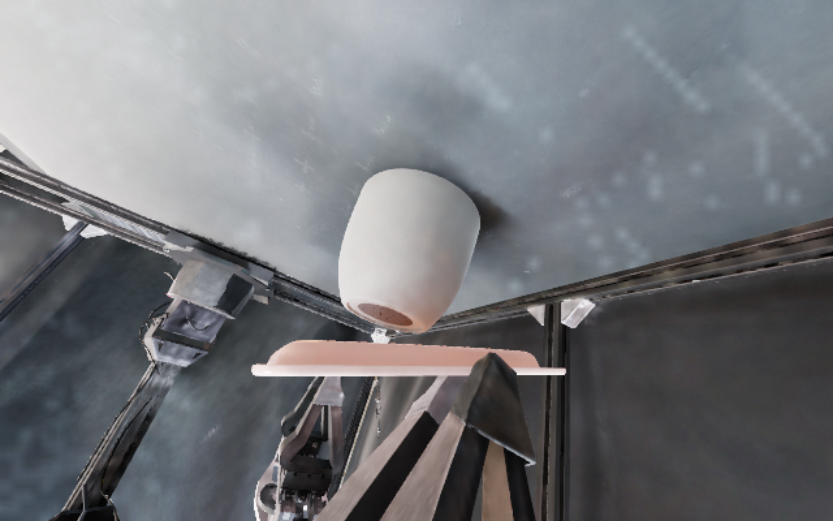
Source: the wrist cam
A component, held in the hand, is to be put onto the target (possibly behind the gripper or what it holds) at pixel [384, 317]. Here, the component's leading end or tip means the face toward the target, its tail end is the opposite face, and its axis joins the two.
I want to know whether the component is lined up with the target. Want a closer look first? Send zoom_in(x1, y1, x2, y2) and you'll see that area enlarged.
zoom_in(200, 141, 580, 521)
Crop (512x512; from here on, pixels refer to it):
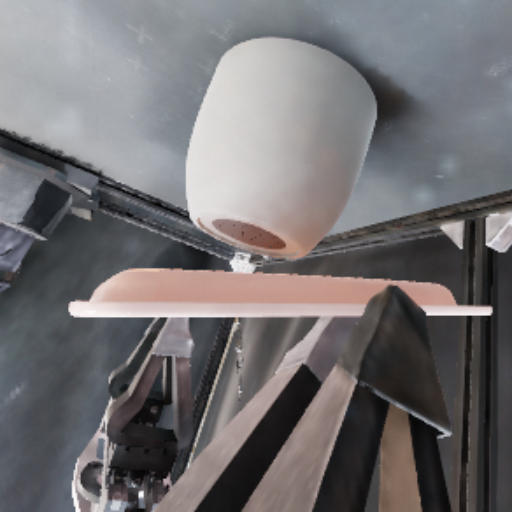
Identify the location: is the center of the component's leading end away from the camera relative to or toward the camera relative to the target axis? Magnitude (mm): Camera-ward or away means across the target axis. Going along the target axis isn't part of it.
Can't tell exactly from this view: somewhere between 22 mm toward and 4 mm toward. I'd look again from closer, or from another side.
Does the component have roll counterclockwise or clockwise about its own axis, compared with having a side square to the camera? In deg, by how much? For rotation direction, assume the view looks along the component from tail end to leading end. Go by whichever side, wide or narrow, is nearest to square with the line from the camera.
Clockwise, 20 degrees
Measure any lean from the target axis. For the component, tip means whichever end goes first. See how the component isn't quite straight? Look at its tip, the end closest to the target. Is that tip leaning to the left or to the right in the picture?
Left
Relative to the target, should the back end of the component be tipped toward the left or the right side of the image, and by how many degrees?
Toward the left side, 16 degrees
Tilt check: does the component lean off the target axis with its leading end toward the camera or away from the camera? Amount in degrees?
Toward, 4 degrees
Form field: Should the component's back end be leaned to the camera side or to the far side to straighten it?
The back end should be leaned 4° to the camera side.
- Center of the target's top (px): x=247, y=237
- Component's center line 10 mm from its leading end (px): x=232, y=305
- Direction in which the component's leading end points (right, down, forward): [0.01, -0.93, 0.37]
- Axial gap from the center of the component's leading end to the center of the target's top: 31 mm
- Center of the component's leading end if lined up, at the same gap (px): x=230, y=288
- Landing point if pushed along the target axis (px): x=251, y=233
